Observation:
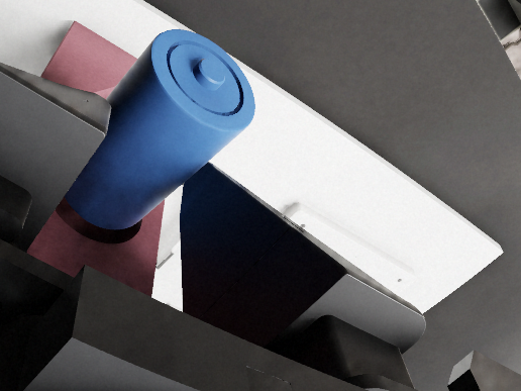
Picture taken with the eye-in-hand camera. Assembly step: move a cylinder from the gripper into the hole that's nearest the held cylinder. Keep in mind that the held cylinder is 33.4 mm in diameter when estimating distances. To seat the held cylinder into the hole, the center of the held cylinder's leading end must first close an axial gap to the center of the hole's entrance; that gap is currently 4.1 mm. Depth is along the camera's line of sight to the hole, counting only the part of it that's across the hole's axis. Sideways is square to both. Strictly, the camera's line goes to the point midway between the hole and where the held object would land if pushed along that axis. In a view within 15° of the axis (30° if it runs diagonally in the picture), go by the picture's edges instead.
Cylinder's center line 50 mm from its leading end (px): (190, 93)
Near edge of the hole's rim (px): (71, 227)
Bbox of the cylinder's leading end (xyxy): [56, 141, 147, 231]
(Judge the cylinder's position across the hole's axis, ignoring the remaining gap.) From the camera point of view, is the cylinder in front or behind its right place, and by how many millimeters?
Behind, 3 mm
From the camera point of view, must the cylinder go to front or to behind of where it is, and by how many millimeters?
To front, 3 mm
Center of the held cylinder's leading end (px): (103, 184)
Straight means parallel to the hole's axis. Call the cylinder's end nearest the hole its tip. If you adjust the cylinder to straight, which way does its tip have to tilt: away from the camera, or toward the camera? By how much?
Toward the camera, 10 degrees
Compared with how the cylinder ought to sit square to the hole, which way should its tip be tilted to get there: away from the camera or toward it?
Toward it
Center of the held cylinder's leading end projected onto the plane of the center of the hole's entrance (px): (97, 191)
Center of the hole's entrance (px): (95, 197)
